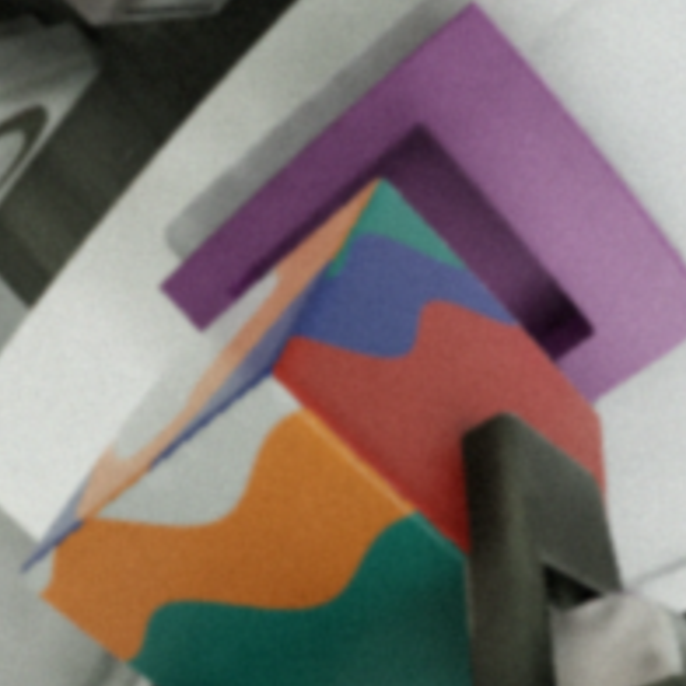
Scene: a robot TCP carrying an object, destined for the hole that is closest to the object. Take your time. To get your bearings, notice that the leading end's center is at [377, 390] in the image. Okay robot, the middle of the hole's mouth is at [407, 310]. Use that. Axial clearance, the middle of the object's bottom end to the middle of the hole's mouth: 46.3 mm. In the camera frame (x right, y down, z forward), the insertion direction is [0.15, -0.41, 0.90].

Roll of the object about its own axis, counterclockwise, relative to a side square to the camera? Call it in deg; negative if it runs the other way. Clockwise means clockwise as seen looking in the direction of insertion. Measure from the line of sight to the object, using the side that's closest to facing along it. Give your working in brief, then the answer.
Across its leading end, its midline runs from [262, 277] to [480, 490]
Square to the camera, that would run from [226, 339] to [528, 440]
So it's rolled about 31° clockwise
Answer: -31
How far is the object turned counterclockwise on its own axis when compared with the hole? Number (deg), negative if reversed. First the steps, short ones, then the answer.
Across its leading end, its midline runs from [262, 277] to [480, 490]
Matched to the hole, that would run from [263, 276] to [478, 491]
So it's rolled about 1° counterclockwise
Answer: 1
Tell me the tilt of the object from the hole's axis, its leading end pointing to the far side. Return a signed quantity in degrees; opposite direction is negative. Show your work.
If it were straight, the object would be seen about 30° from end-on
It's seen about 36° from end-on
Its rear end leans 36 - 30 = 6° to the far side, so its leading end points to the near side
Answer: -6
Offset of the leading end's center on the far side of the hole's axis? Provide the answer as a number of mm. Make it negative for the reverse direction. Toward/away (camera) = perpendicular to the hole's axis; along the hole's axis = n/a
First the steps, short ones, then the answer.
Leading end at [377, 390], hole at [407, 310]
Gap along the axis ≈ 46.3 mm
Pushed straight in, it lands at [410, 293]
Its miss has a component of 16.9 px to the near side
Scale that way ≈ 4.0 px/mm
Offset = 16.9 / 4.0 = 4.2 mm
Answer: -4.2
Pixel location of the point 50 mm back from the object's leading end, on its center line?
[304, 605]
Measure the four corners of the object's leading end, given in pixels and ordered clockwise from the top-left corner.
[167, 363], [382, 172], [604, 416], [373, 550]
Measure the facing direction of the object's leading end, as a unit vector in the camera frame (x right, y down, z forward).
[0.17, -0.49, 0.86]
